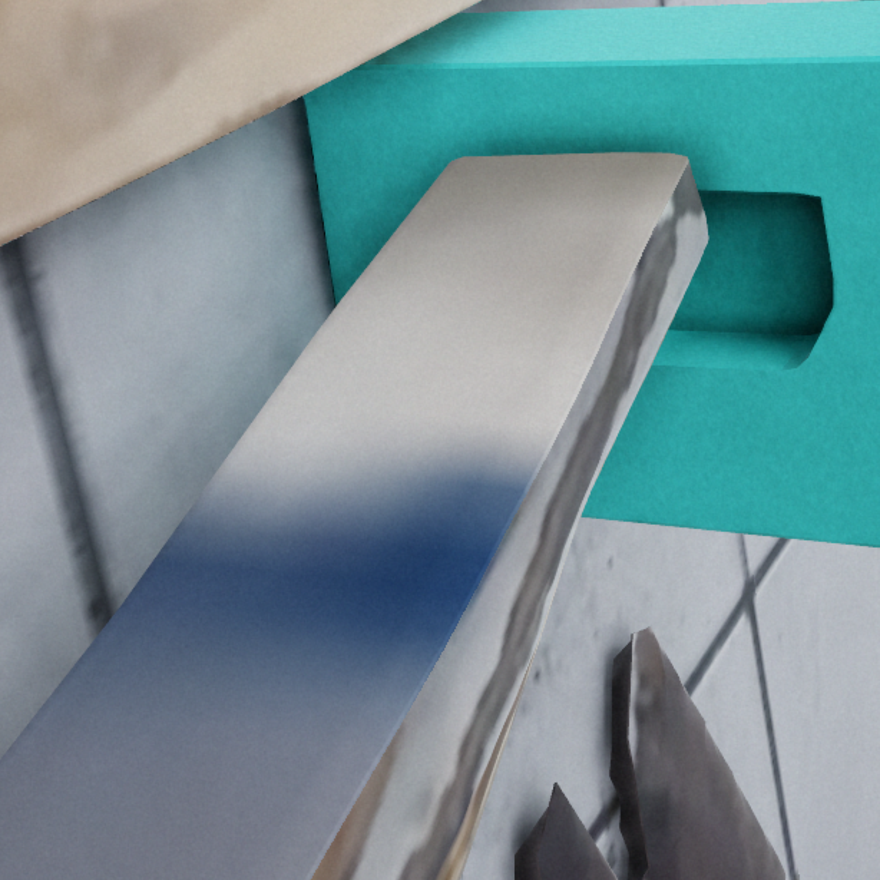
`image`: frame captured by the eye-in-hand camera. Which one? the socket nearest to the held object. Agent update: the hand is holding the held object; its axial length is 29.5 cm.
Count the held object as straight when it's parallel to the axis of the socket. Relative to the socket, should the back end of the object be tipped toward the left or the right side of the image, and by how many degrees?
Toward the left side, 5 degrees
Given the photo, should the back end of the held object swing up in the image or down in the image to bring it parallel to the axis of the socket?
Up
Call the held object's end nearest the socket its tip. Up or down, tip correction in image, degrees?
Down 15°
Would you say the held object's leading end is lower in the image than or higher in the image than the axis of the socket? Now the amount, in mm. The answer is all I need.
Higher, 6.9 mm
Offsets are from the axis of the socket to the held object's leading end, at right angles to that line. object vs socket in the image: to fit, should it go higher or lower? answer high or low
low
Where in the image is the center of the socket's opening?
(691, 279)
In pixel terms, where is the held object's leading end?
(580, 221)
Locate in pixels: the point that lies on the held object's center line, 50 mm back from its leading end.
(441, 477)
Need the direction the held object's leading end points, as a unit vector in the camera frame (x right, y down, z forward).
[0.33, -0.56, 0.76]
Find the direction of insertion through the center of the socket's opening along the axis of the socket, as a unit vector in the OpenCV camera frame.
[0.43, -0.32, 0.84]
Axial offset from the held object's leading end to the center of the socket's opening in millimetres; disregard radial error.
3.8 mm
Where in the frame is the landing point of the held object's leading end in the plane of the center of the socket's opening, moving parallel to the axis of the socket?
(592, 212)
